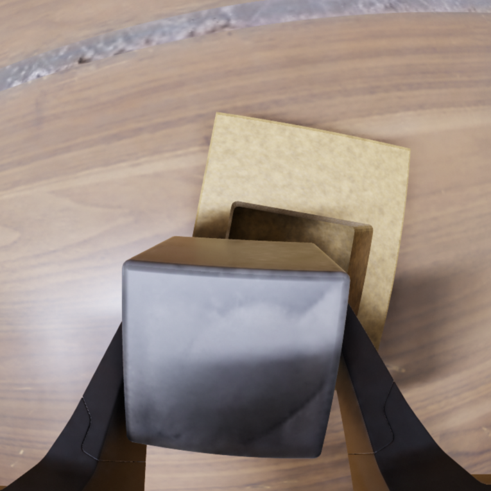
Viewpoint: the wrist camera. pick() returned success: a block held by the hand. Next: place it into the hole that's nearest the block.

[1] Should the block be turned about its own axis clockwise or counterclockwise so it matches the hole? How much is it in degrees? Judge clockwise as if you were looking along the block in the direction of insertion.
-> 8° clockwise
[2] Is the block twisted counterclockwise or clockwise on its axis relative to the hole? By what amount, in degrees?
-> 8° counterclockwise
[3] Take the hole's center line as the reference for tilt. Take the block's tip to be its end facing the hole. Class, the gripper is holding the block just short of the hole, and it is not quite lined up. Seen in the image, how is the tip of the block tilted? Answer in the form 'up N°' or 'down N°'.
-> up 7°
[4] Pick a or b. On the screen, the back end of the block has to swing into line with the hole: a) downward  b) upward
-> b
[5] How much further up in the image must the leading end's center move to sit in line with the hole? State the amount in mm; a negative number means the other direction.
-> 8.1
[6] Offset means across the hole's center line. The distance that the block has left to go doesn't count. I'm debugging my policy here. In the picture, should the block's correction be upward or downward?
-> Upward
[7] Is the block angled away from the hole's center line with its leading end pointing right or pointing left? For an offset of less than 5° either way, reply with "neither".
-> neither
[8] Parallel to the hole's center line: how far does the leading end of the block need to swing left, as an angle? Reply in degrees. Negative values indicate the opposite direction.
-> 2
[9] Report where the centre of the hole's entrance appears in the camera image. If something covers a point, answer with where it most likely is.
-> (291, 286)
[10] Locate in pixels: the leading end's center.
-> (239, 309)
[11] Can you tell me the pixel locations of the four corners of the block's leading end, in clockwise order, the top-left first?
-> (171, 235), (315, 242), (302, 374), (168, 364)
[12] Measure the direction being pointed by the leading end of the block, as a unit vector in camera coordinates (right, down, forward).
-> [0.13, -0.01, 0.99]
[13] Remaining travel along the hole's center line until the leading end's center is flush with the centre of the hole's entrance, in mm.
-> Unclear from nearly end-on: roughly 0 to 7 mm. A side view would settle it.
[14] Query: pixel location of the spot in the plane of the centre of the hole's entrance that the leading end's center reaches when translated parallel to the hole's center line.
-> (239, 307)
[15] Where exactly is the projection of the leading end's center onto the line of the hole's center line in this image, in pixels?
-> (293, 287)
